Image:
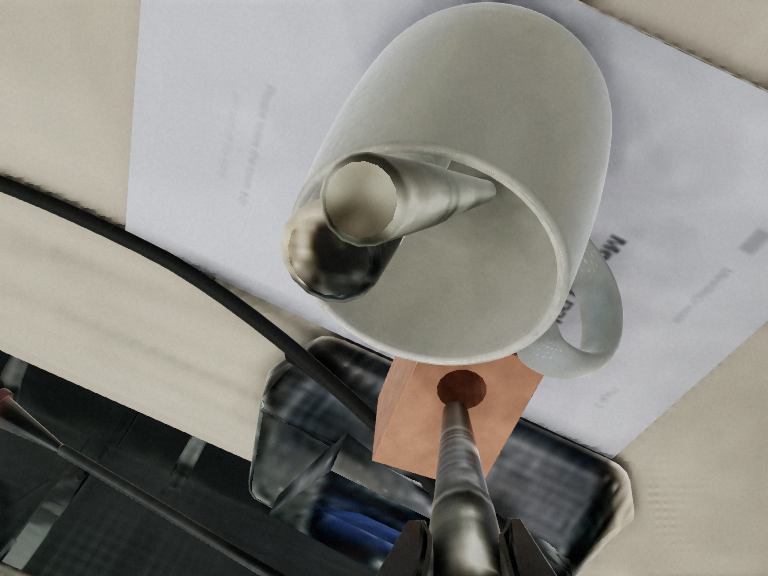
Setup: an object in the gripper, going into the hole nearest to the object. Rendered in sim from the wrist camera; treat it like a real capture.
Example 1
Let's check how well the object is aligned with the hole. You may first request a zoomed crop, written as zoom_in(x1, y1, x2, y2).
zoom_in(330, 280, 560, 510)
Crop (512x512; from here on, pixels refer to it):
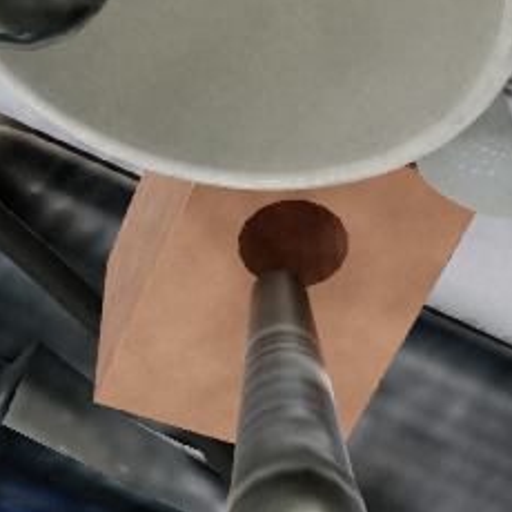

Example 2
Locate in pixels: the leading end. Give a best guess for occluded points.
[278, 292]

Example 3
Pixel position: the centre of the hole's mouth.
[293, 244]

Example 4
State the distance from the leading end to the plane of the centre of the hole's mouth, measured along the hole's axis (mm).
3.9

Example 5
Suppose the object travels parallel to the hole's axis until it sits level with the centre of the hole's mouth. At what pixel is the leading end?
[277, 278]

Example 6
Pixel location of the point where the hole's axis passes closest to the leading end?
[294, 258]

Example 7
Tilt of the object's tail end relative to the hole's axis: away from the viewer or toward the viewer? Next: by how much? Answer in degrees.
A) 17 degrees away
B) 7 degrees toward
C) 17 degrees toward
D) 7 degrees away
C

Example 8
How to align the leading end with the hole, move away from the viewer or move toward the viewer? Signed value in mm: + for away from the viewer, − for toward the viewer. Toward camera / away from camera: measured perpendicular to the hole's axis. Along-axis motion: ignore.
-7.2

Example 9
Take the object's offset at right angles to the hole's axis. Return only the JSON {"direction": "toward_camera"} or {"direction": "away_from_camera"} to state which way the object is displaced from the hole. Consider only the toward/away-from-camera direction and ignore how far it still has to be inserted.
{"direction": "away_from_camera"}

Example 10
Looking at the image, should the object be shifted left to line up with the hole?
No

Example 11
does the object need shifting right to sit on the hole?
yes

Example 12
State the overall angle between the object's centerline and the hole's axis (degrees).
17
